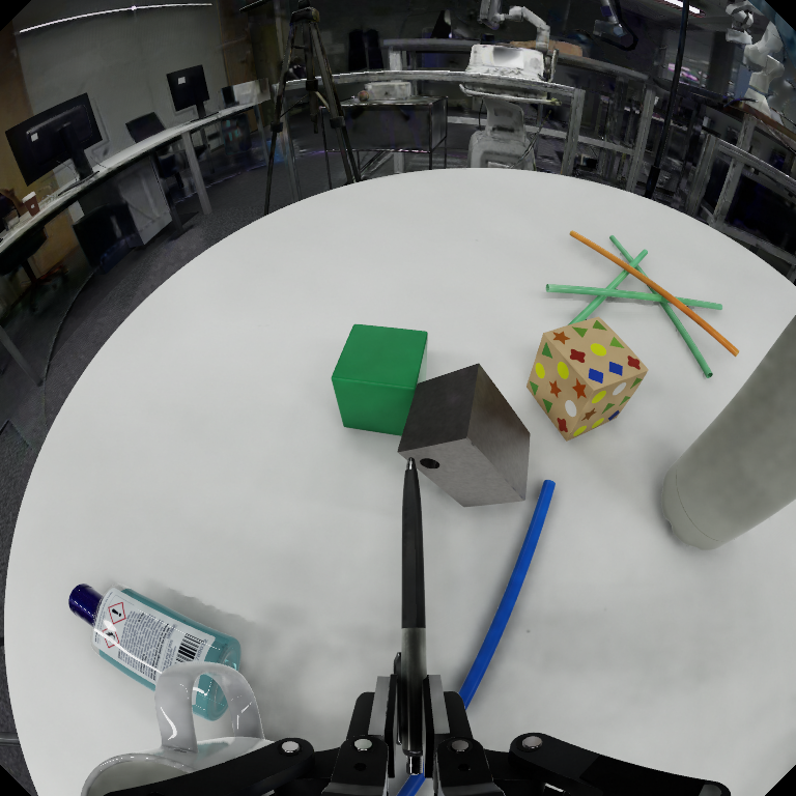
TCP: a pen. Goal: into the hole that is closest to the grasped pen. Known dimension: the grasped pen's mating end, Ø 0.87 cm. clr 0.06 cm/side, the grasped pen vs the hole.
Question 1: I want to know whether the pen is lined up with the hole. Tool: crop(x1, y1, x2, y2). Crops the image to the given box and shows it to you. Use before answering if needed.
crop(360, 420, 470, 530)
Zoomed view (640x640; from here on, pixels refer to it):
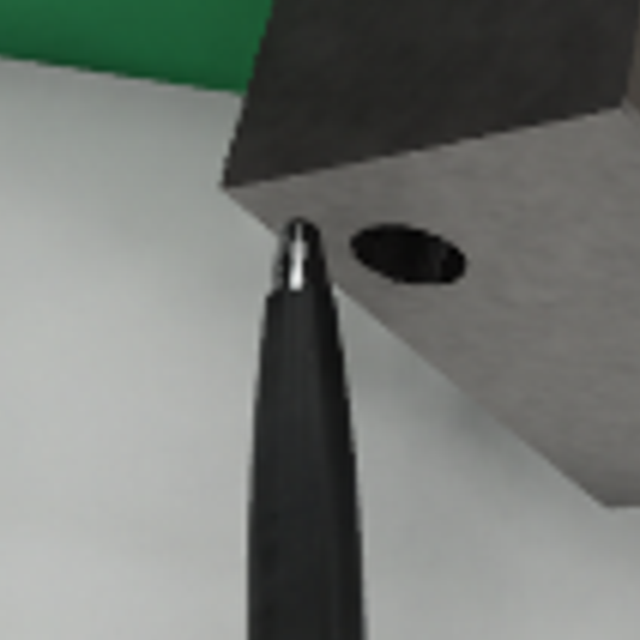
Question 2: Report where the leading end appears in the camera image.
(298, 227)
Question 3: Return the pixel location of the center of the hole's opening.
(408, 256)
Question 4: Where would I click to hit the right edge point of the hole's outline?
(466, 270)
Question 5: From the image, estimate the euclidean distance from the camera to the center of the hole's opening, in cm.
18.1 cm
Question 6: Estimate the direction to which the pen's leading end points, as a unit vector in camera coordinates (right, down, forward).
[0.00, -0.75, 0.66]
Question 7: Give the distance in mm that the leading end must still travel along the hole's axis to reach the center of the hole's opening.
3.4 mm
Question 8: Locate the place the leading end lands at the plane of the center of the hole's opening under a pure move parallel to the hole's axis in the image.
(308, 191)
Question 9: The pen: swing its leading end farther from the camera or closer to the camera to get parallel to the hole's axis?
Closer
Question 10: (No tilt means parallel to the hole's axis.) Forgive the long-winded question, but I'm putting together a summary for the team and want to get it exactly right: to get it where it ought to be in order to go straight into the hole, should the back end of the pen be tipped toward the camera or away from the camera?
Away
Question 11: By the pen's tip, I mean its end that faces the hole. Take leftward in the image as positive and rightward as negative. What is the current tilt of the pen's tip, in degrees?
14°
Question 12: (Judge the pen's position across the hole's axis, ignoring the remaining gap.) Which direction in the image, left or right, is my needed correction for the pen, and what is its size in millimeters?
Right, 9.3 mm
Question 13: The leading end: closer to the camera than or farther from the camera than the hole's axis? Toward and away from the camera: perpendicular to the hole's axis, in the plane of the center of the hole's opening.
Closer
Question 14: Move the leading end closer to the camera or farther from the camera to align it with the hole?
Farther
